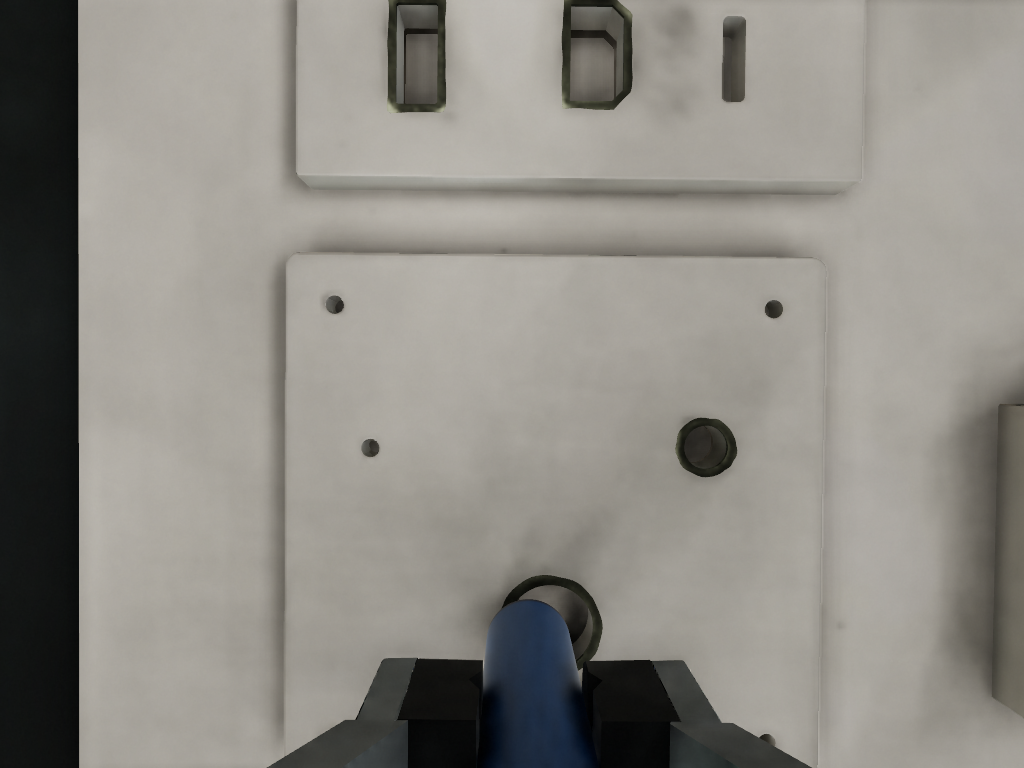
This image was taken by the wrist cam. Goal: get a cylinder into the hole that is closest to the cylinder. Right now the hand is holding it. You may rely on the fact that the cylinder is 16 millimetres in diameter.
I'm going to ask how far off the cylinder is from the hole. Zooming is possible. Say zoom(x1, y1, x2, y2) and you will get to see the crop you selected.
zoom(380, 428, 720, 768)
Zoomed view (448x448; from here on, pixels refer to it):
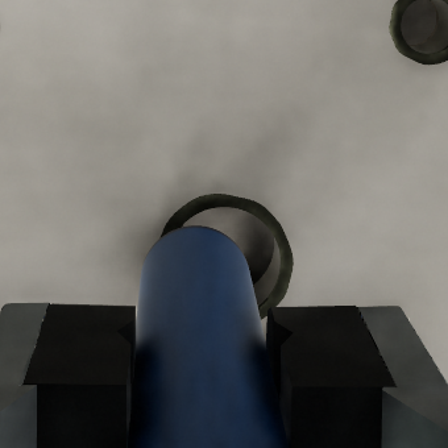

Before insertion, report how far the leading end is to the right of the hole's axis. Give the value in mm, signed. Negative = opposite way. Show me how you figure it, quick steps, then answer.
Leading end at (195, 278), hole at (224, 263)
Gap along the axis ≈ 7.9 mm
Pushed straight in, it lands at (193, 254)
Its miss has a component of 29.3 px to the left
Scale that way ≈ 6.38 px/mm
Offset = 29.3 / 6.38 = 4.6 mm
Final answer: -4.6

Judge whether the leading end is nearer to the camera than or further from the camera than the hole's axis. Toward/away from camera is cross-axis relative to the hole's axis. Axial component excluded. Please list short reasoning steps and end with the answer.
Leading end at (195, 278), hole at (224, 263)
Gap along the axis ≈ 7.9 mm
Pushed straight in, it lands at (193, 254)
Its miss has a component of 12.1 px nearer to the camera
Scale that way ≈ 6.33 px/mm
Offset = 12.1 / 6.33 = 1.9 mm
Final answer: Nearer

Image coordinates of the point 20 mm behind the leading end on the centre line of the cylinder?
(200, 356)

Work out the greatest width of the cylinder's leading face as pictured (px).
109

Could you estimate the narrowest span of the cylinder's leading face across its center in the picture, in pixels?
108

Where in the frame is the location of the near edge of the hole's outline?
(217, 207)

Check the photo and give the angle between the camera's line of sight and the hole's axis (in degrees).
25

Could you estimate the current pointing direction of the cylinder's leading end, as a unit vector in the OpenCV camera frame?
[0.00, -0.01, 1.00]

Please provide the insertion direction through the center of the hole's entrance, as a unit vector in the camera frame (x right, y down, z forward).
[0.00, -0.01, 1.00]

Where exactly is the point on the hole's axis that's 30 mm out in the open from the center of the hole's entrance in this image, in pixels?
(242, 380)

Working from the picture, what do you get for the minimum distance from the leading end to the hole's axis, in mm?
5.0
